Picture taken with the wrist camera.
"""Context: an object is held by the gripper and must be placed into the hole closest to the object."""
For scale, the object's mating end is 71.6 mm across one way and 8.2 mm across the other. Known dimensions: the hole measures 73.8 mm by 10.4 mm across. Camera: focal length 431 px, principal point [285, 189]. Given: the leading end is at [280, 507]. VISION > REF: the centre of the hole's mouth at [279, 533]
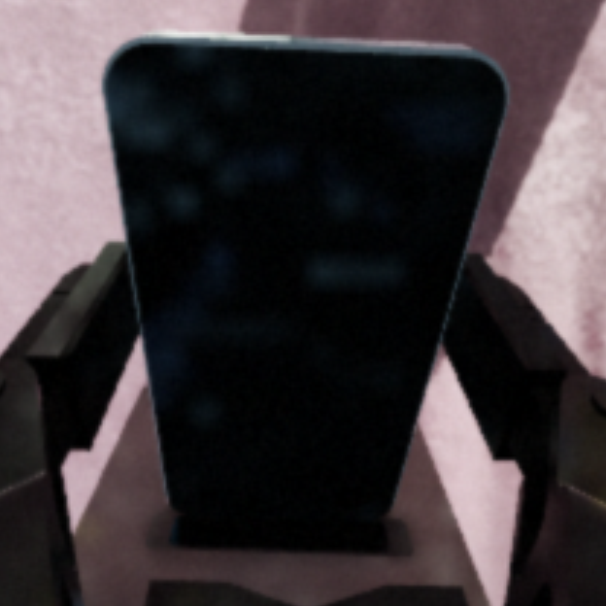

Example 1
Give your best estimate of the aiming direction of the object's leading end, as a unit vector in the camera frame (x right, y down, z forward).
[-0.04, 0.89, 0.46]
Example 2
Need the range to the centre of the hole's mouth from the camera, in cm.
18.9 cm
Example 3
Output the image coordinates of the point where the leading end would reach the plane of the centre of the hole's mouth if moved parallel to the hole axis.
[278, 540]
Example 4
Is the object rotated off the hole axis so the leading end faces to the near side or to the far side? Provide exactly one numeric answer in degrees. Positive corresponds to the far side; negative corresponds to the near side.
13.8
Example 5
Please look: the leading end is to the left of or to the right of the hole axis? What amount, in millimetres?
left, 0.3 mm
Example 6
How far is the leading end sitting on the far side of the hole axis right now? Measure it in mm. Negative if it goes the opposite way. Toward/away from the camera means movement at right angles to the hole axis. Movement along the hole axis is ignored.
-2.2
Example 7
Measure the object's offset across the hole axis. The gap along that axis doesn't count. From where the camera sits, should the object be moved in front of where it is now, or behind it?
behind
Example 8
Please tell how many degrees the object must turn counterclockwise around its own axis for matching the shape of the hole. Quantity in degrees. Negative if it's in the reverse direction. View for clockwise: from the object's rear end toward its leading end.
-0.2
